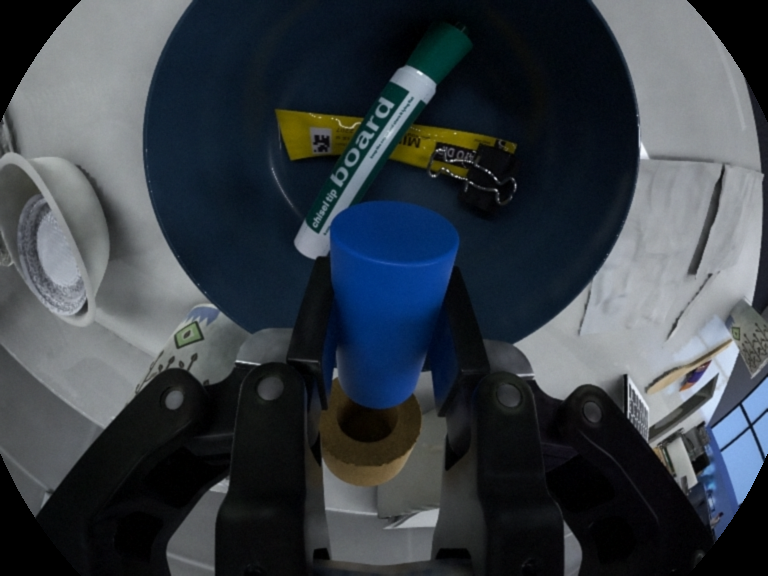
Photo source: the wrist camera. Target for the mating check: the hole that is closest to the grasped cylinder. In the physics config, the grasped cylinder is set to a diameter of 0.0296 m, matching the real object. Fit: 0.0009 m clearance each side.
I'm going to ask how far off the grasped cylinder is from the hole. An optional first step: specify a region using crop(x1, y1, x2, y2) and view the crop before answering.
crop(190, 180, 560, 550)
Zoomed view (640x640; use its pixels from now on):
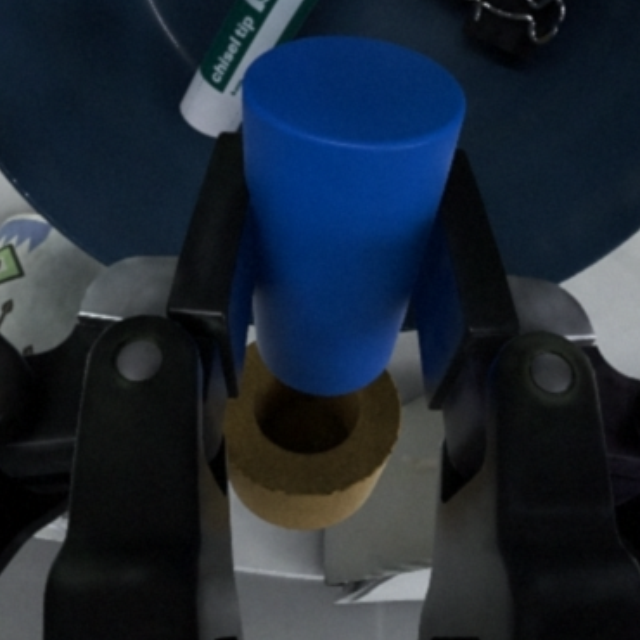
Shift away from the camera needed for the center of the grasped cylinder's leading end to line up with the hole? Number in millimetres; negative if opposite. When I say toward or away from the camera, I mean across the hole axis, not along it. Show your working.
Leading end at [325, 335], hole at [306, 405]
Gap along the axis ≈ 46.8 mm
Pushed straight in, it lands at [314, 422]
Its miss has a component of 16.3 px closer to the camera
Scale that way ≈ 3.01 px/mm
Offset = 16.3 / 3.01 = 5.4 mm
=> 5.4
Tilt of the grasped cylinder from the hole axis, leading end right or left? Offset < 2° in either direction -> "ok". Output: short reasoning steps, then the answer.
Leading end at [325, 335]
50 mm back along its center line: [347, 143]
If it were straight, that would be at [348, 137]
The difference has a component of 0.1 px left
At about 6.95 px/mm, that's 0.1 / 6.95 = 0.0 mm
Its rear end leans asin(0.0 / 50) = 0° that way
=> ok
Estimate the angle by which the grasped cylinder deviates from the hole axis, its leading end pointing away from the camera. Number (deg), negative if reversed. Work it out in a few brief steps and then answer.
If it were straight, the grasped cylinder would be seen about 34° from end-on
It's seen about 32° from end-on
Its rear end leans 34 - 32 = 2° closer to the camera, so its leading end points farther from the camera
=> 2
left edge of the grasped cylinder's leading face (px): [256, 327]
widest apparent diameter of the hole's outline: 106 px
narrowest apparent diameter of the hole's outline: 92 px
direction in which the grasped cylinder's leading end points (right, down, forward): [-0.08, 0.76, 0.65]
